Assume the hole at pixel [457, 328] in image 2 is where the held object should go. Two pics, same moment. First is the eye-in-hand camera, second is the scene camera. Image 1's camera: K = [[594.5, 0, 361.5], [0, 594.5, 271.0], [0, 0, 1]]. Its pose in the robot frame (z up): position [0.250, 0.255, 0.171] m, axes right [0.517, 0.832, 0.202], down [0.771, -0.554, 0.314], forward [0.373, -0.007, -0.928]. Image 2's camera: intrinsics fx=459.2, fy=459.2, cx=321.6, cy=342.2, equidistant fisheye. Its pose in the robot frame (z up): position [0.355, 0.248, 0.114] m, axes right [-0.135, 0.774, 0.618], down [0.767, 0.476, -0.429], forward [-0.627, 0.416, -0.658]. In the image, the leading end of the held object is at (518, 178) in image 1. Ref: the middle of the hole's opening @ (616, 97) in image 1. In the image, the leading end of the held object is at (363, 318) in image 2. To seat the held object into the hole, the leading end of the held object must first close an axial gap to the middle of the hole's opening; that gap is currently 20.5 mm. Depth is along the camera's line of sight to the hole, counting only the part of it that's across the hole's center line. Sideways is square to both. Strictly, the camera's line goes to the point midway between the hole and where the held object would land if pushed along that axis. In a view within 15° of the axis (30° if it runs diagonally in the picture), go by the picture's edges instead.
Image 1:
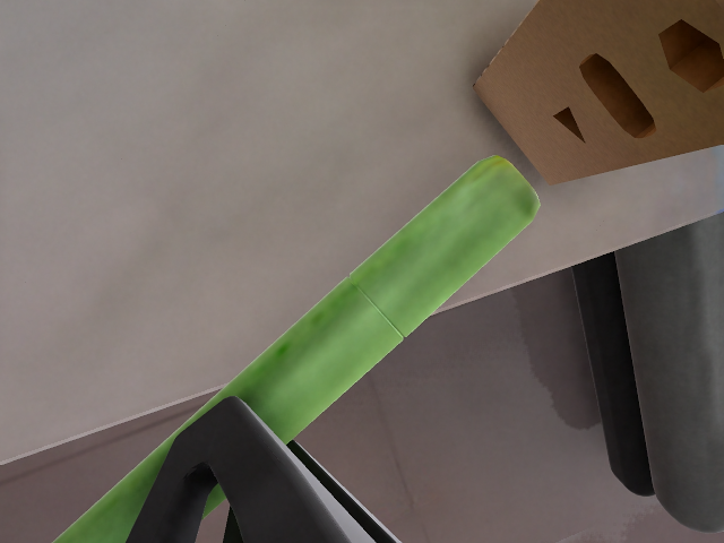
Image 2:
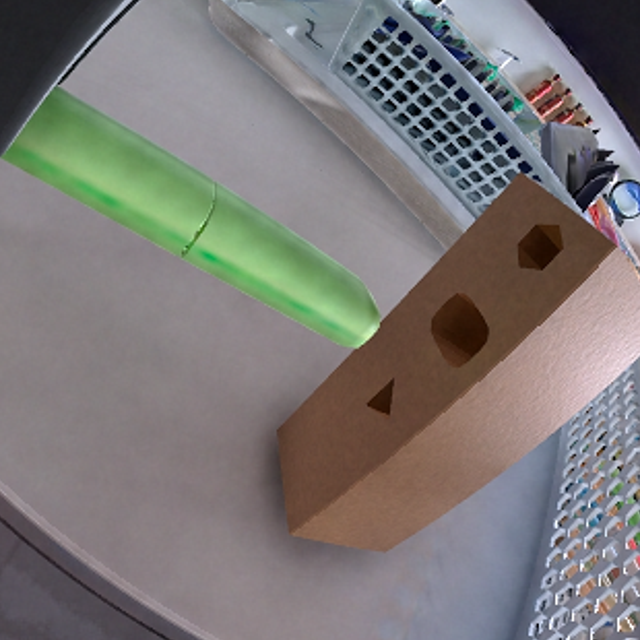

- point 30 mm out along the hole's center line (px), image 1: (486, 203)
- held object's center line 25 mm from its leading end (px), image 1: (423, 263)
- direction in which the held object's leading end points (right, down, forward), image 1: [0.74, -0.67, 0.01]
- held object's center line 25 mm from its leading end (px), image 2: (259, 254)
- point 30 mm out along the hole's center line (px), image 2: (353, 260)
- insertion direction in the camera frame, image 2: [0.78, 0.39, 0.48]
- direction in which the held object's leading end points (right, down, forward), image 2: [0.74, 0.41, 0.54]
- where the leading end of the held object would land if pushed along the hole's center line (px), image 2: (431, 358)
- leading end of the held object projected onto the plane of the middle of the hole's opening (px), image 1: (600, 111)

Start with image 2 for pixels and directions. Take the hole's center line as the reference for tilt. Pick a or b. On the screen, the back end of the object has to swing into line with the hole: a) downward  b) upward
a

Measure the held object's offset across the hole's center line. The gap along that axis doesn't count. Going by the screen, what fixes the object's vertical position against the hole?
Bring it higher

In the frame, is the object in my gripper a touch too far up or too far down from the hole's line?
down

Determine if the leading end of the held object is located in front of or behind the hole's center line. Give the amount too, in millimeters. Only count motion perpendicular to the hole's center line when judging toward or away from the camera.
2.1 mm behind

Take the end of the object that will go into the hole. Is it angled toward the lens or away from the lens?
Away from the lens

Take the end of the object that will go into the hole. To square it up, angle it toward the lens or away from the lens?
Toward the lens

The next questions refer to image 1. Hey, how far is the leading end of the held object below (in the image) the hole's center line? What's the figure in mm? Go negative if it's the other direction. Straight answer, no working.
+0.2

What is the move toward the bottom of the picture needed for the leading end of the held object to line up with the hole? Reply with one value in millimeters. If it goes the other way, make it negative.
-0.2
